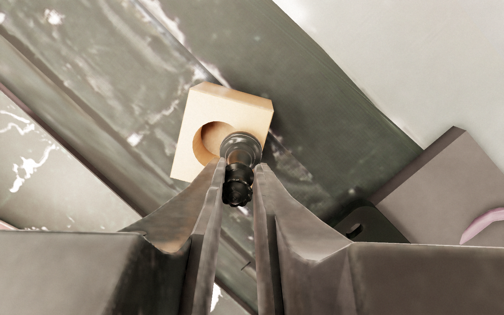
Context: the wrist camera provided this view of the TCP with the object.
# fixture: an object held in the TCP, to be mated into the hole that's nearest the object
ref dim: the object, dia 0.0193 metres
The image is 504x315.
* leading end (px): [241, 149]
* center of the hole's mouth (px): [217, 146]
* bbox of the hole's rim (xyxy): [192, 121, 243, 170]
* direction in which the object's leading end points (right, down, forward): [0.03, -0.46, 0.89]
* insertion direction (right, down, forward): [0.02, -0.27, 0.96]
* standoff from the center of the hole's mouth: 2.7 mm
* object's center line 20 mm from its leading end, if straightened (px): [238, 162]
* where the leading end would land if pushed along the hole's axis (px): [241, 148]
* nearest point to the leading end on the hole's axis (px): [216, 147]
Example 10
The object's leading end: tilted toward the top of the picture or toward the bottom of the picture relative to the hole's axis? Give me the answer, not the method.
up
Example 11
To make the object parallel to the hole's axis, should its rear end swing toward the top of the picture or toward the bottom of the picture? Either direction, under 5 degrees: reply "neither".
up
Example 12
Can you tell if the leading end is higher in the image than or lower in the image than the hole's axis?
lower
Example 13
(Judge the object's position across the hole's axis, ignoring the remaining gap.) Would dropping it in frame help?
No
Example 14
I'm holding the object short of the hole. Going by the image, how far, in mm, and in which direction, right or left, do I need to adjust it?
11.0 mm, left
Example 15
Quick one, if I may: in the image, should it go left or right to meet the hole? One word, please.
left
